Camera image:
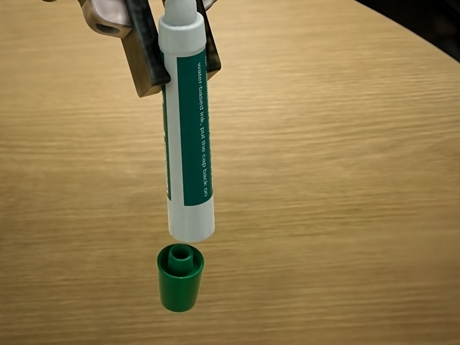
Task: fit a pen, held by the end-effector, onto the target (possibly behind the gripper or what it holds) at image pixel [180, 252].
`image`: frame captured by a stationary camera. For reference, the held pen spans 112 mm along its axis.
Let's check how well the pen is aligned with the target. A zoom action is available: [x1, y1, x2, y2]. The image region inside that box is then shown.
[110, 150, 250, 290]
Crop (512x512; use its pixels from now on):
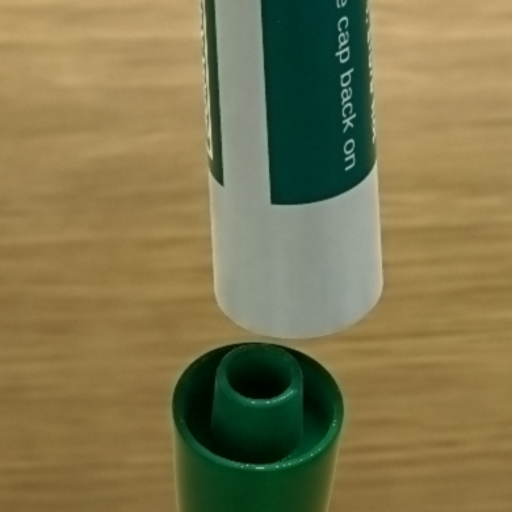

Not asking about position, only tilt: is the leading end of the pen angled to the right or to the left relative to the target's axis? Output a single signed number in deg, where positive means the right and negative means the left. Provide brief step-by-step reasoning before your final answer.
Leading end at [299, 290]
30 mm back along its center line: [287, 60]
If it were straight, that would be at [310, 95]
The difference has a component of 25.1 px to the left
At about 9.6 px/mm, that's 25.1 / 9.6 = 2.6 mm
Its back end leans asin(2.6 / 30) = 5° that way, so its leading end points to the right
Answer: 5

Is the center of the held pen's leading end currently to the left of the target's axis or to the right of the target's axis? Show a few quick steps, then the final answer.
Leading end at [299, 290], target at [259, 373]
Gap along the axis ≈ 4.3 mm
Pushed straight on, it lands at [297, 317]
Its miss has a component of 34.8 px to the right
Scale that way ≈ 9.24 px/mm
Offset = 34.8 / 9.24 = 3.8 mm
Answer: Right

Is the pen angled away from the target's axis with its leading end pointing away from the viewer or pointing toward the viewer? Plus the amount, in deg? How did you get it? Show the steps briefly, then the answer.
If it were straight, the pen would be seen about 43° from end-on
It's seen about 53° from end-on
Its back end leans 53 - 43 = 10° away from the viewer, so its leading end points toward the viewer
Answer: Toward, 10 degrees

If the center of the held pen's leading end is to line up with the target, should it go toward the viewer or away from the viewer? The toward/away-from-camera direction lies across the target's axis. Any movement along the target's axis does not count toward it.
Toward

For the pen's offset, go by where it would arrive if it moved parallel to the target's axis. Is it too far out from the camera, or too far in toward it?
Too far out from the camera, 8.5 mm.

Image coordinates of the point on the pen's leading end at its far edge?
[302, 241]

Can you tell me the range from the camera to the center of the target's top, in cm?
50.3 cm

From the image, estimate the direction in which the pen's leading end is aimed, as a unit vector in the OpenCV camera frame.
[0.02, 0.83, 0.56]

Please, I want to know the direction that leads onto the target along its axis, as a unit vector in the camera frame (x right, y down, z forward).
[-0.06, 0.71, 0.70]
